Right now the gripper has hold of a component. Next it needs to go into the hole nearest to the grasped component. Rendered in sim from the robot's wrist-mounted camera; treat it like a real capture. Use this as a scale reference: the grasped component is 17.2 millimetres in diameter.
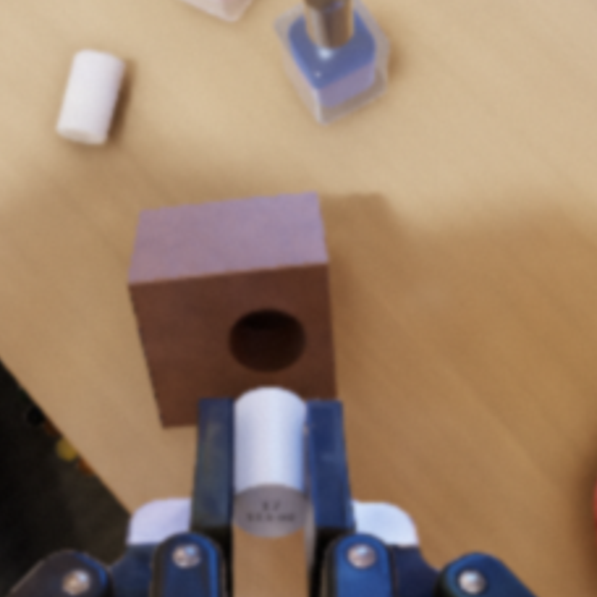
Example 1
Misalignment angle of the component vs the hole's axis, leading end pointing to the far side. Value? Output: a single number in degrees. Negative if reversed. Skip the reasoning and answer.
-1

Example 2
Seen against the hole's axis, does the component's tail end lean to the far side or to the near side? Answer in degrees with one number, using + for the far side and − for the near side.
1

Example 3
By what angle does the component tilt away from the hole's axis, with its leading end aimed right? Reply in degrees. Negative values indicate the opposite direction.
1

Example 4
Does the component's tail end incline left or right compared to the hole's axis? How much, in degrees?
left, 1 degree

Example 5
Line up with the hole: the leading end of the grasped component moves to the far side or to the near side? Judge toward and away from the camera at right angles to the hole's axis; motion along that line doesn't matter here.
near side

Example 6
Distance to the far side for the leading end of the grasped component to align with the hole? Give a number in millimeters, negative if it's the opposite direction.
-6.0

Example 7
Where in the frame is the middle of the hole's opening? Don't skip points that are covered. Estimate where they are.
(267, 341)

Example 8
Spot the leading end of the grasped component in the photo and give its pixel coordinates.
(269, 417)

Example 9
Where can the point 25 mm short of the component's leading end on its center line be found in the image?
(270, 503)

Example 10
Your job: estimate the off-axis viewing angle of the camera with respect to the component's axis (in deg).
43 degrees

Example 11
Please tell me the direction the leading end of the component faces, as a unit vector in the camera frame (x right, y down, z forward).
[0.01, -0.70, 0.71]

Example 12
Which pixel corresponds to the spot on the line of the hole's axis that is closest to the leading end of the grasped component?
(269, 396)

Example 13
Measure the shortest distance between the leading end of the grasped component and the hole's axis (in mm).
6.0 mm
